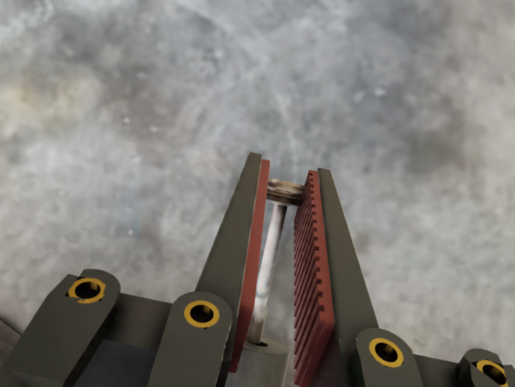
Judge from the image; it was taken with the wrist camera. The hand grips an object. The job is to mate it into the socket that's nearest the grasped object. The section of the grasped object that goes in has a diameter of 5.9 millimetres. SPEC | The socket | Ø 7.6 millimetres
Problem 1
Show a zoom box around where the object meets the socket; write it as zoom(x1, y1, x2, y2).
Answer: zoom(210, 240, 320, 350)
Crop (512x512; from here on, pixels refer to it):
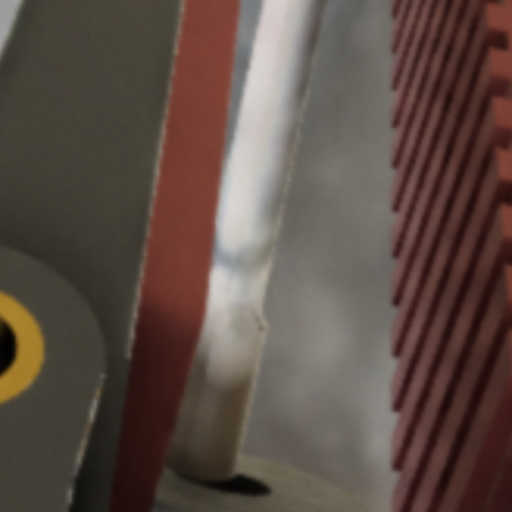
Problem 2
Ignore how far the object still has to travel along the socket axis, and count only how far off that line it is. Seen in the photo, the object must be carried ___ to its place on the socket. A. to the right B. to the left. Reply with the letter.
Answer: A
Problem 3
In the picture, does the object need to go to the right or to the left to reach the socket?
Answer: It needs to go to the right.
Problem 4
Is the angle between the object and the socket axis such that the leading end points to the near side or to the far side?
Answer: Far side
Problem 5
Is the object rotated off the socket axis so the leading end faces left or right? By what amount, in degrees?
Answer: 1° left
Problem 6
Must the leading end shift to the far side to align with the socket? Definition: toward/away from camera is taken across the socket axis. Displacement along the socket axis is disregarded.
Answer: Yes
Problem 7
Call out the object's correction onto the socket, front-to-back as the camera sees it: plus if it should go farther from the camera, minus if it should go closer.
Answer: +4.5 mm
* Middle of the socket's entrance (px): [222, 480]
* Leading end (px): [196, 464]
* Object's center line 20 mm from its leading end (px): [253, 199]
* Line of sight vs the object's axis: 71°
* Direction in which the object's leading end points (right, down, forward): [-0.21, 0.98, 0.00]
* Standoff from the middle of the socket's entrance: 1.6 mm
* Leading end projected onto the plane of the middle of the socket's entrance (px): [191, 487]
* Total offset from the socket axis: 5.0 mm
